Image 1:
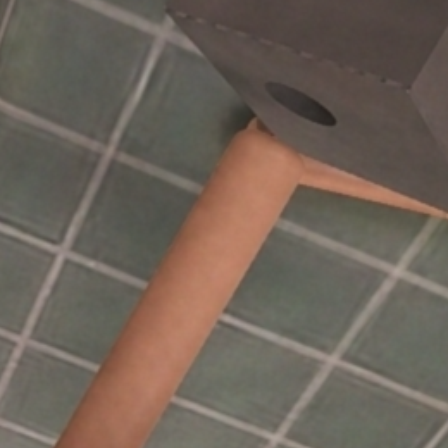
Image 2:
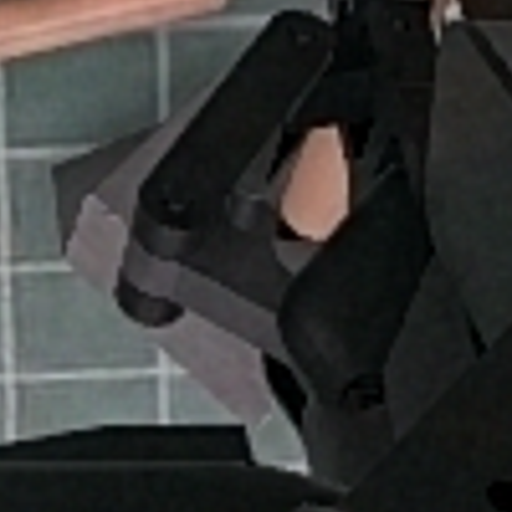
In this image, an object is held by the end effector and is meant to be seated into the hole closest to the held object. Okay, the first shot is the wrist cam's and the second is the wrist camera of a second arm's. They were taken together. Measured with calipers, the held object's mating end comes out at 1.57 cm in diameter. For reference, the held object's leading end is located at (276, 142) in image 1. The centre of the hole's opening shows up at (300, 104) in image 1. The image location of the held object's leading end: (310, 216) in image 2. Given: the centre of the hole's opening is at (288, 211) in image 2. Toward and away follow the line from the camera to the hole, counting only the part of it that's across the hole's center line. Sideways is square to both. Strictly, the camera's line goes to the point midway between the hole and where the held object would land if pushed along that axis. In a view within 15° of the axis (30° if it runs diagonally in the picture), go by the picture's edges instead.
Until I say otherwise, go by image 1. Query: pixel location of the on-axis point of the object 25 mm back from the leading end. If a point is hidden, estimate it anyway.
(212, 251)
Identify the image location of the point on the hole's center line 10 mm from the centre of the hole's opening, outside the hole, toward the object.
(275, 146)
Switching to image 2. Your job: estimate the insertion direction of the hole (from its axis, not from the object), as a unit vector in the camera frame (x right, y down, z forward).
[-0.12, 0.61, 0.79]
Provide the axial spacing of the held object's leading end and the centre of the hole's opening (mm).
10.6
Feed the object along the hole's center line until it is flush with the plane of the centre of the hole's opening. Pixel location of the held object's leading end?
(299, 236)
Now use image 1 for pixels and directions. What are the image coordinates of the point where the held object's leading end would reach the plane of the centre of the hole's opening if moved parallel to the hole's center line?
(304, 95)
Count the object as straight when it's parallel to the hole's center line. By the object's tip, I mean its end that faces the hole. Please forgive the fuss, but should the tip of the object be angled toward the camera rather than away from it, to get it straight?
No
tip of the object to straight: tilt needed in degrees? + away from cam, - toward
+5°
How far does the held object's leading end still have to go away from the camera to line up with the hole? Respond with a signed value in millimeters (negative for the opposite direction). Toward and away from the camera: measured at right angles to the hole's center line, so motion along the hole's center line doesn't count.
7.2
